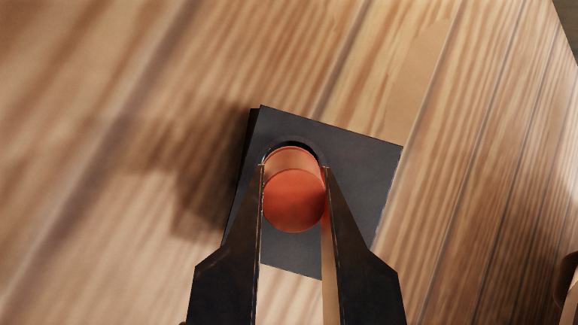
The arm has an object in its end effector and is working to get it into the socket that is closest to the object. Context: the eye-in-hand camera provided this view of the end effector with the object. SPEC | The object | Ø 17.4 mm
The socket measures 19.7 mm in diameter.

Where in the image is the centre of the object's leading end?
(290, 174)
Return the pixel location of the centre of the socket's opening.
(291, 172)
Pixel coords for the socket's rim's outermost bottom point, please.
(291, 203)
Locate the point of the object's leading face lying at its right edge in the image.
(320, 174)
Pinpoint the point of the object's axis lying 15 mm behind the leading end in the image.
(292, 190)
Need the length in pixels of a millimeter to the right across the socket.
3.2
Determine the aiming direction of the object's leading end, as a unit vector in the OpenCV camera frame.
[-0.03, -0.24, 0.97]
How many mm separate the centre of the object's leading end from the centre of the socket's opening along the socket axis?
Can't tell exactly from nearly end-on: about 4 to 19 mm. A side view would settle it.
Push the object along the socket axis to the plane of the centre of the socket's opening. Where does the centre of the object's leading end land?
(290, 171)
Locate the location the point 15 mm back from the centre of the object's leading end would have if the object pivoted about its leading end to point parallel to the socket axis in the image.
(290, 181)
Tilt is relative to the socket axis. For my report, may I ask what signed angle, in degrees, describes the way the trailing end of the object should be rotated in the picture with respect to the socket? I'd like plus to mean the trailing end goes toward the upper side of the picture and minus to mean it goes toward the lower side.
+10°
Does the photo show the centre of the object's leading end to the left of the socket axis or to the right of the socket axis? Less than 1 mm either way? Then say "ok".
ok
